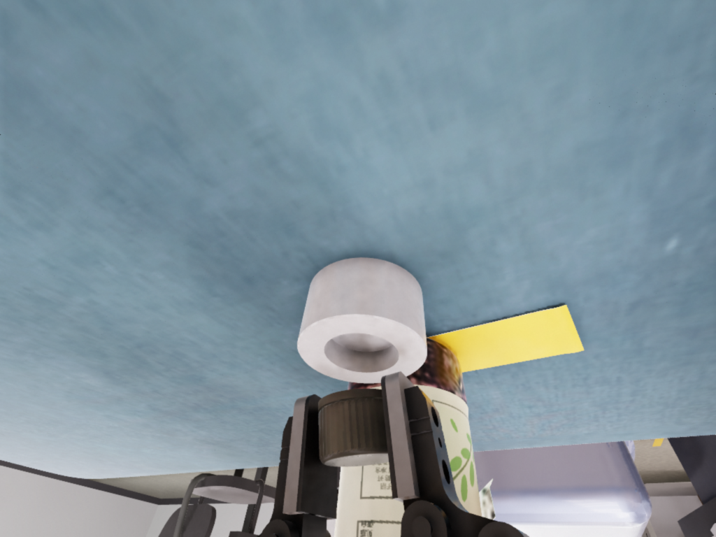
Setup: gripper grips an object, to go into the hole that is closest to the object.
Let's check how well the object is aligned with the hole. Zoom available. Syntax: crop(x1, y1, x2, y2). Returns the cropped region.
crop(300, 270, 500, 470)
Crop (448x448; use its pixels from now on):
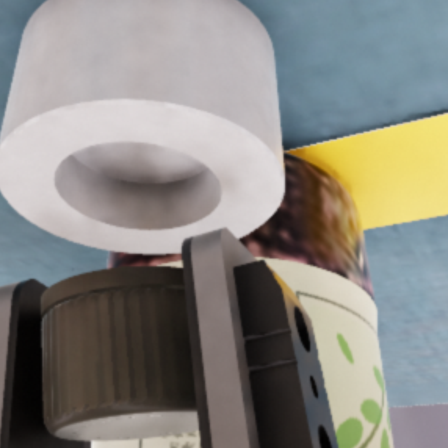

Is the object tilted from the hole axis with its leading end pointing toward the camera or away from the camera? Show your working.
If it were straight, the object would be seen about 68° from end-on
It's seen about 74° from end-on
Its rear end leans 74 - 68 = 6° away from the camera, so its leading end points toward the camera
=> Toward

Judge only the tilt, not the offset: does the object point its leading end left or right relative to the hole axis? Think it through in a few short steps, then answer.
Leading end at (129, 294)
10 mm back along its center line: (134, 358)
If it were straight, that would be at (125, 356)
The difference has a component of 9.4 px right
At about 6.18 px/mm, that's 9.4 / 6.18 = 1.5 mm
Its rear end leans asin(1.5 / 10) = 9° that way, so its leading end points left
=> Left

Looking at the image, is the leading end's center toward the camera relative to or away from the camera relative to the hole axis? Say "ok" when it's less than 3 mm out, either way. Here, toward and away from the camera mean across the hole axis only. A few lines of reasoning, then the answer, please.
Leading end at (129, 294), hole at (137, 189)
Gap along the axis ≈ 20.4 mm
Pushed straight in, it lands at (137, 188)
Its miss has a component of 1.0 px toward the camera
Scale that way ≈ 2.7 px/mm
Offset = 1.0 / 2.7 = 0.4 mm
=> ok

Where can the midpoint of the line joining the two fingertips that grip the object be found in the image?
(129, 314)

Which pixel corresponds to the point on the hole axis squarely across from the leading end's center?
(130, 295)

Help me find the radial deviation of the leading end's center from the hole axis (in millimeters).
0.4 mm
